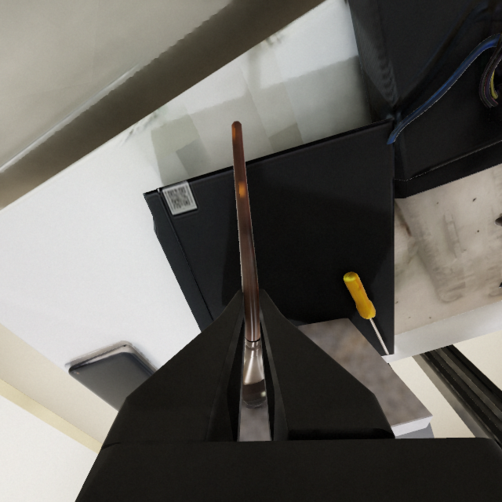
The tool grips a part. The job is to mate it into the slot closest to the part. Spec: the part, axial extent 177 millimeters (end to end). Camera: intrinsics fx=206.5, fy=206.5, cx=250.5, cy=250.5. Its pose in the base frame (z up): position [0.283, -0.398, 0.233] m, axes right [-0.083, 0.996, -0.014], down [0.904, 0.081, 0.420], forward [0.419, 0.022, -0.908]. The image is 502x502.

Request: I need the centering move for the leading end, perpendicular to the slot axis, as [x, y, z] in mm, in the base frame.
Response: [-0.2, 1.5, -3.7]

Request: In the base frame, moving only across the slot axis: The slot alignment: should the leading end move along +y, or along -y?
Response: +y

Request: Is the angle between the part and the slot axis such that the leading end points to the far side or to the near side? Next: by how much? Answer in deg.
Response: Far side, 1°

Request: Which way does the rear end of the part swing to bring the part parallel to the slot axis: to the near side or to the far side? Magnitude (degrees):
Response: Far side, 1°
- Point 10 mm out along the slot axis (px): [259, 394]

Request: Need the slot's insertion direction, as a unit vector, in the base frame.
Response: [0.99, 0.11, 0.00]
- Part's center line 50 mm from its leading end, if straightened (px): [257, 357]
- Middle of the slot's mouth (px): [260, 402]
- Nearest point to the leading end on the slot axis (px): [259, 399]
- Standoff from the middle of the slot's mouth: 4.4 mm
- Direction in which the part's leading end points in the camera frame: [0.05, 0.90, 0.43]
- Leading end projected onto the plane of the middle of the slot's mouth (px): [258, 408]
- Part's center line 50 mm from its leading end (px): [254, 358]
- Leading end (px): [258, 404]
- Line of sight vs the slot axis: 29°
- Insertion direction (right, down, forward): [0.03, 0.91, 0.42]

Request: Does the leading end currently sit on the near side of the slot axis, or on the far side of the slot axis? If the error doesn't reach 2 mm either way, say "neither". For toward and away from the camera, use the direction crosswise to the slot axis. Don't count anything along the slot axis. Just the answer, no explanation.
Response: Near side

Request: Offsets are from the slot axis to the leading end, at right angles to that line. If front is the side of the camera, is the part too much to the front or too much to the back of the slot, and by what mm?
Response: Too much to the front, 3.7 mm.

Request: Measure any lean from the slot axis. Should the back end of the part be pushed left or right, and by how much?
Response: Right, 2°

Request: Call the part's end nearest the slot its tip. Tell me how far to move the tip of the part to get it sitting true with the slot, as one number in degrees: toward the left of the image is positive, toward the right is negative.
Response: 2°
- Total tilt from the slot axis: 2°
